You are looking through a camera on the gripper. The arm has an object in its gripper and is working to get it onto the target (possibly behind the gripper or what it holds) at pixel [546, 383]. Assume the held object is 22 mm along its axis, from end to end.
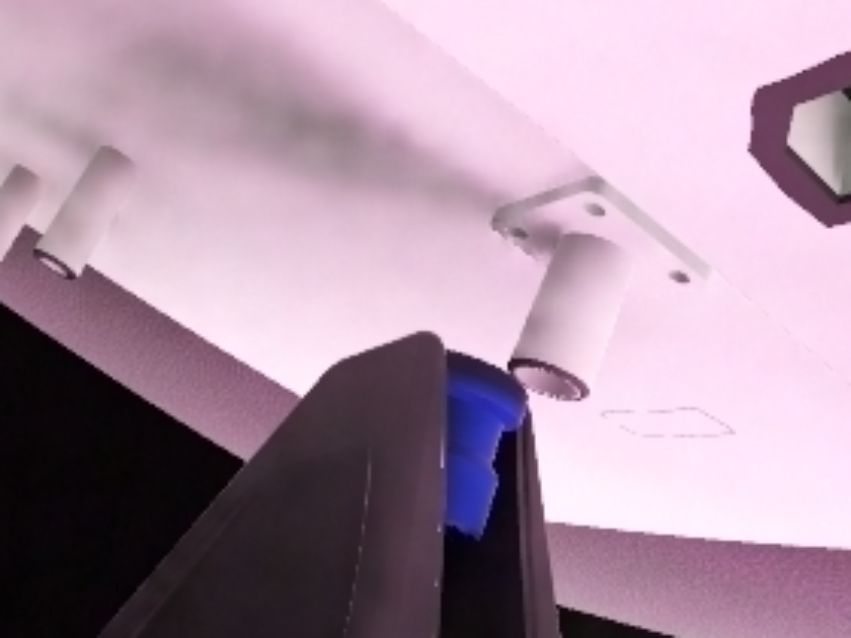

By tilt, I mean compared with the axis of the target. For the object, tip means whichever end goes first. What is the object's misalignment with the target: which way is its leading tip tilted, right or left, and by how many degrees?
Left, 5 degrees
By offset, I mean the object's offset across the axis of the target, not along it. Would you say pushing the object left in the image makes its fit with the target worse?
Yes
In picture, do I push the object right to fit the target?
Yes
